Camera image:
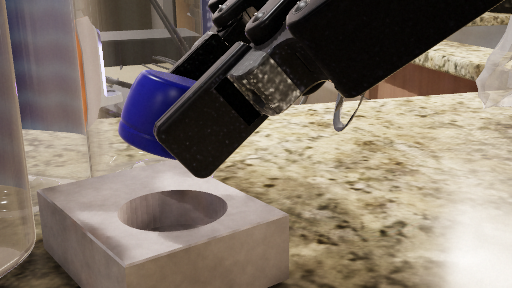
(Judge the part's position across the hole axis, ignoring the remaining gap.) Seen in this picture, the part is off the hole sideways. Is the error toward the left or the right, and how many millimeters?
Toward the left, 2 mm
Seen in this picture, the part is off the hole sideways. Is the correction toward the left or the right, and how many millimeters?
Toward the right, 2 mm
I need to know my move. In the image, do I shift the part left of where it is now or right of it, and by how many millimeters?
Right of it, 2 mm
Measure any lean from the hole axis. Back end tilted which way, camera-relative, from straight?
Away from the camera.
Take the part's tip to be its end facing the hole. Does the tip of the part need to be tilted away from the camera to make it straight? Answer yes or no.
yes
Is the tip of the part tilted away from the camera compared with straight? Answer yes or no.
no
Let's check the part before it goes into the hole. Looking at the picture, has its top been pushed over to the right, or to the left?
Right
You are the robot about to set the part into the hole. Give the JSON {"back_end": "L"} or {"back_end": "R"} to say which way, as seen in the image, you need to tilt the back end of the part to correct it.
{"back_end": "L"}
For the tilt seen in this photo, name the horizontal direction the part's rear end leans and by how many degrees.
Right, 18°
